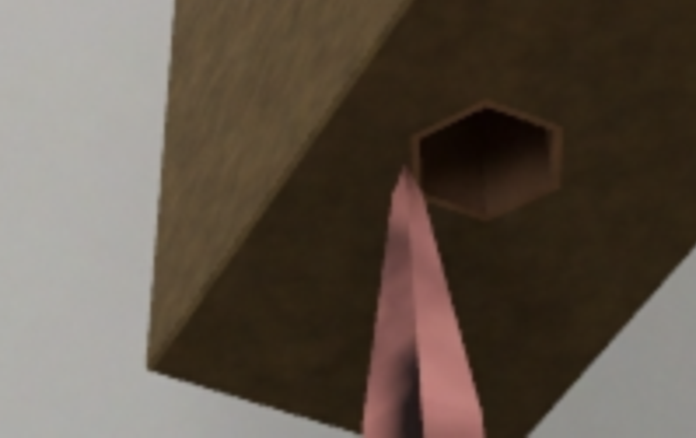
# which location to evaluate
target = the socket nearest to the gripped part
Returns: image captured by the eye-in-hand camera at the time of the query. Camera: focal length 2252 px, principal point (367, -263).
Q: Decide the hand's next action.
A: Move the gripped part 4.9 mm to the right and 2.3 mm further from the camera. Then guide it straight in.
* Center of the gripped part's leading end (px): (405, 163)
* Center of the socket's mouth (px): (486, 162)
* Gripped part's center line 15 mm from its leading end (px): (418, 365)
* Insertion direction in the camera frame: [-0.01, -0.60, 0.80]
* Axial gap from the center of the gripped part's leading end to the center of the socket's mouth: 1.8 mm
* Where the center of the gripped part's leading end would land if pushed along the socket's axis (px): (404, 140)
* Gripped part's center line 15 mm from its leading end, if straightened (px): (412, 369)
